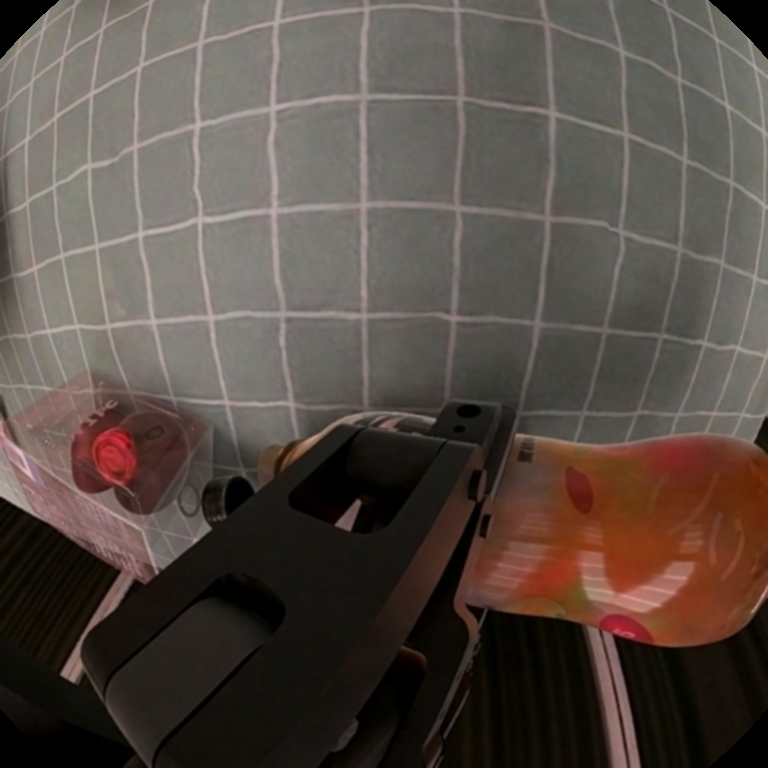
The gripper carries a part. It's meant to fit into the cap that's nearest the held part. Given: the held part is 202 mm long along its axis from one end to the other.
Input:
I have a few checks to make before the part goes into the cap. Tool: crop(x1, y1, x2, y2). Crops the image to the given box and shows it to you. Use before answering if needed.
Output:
crop(140, 370, 350, 580)
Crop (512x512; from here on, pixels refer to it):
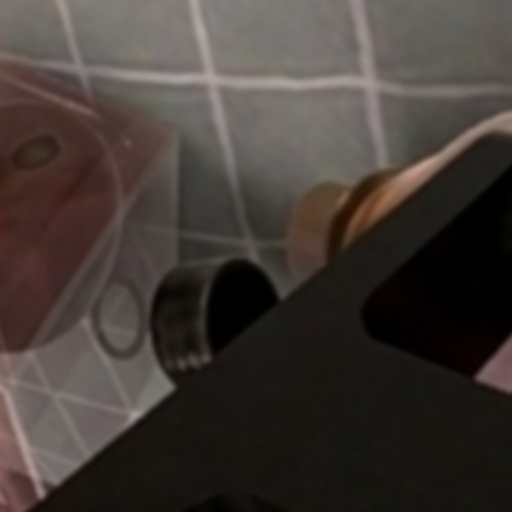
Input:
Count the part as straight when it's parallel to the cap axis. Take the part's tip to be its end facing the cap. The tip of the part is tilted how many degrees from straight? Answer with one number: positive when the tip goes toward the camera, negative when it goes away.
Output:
-14.9°
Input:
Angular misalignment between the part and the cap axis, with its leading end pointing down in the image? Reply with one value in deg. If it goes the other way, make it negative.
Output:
-19.0
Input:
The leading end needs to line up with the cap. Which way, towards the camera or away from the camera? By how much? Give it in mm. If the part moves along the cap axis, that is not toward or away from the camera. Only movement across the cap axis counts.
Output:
13 mm away
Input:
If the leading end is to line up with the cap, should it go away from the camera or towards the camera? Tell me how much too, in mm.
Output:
13 mm away
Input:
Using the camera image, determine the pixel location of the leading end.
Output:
(327, 234)
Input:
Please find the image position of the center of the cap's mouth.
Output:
(248, 326)
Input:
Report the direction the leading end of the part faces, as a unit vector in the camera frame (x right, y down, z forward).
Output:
[-0.88, -0.06, 0.48]
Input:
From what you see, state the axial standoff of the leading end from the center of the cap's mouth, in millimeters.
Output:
32
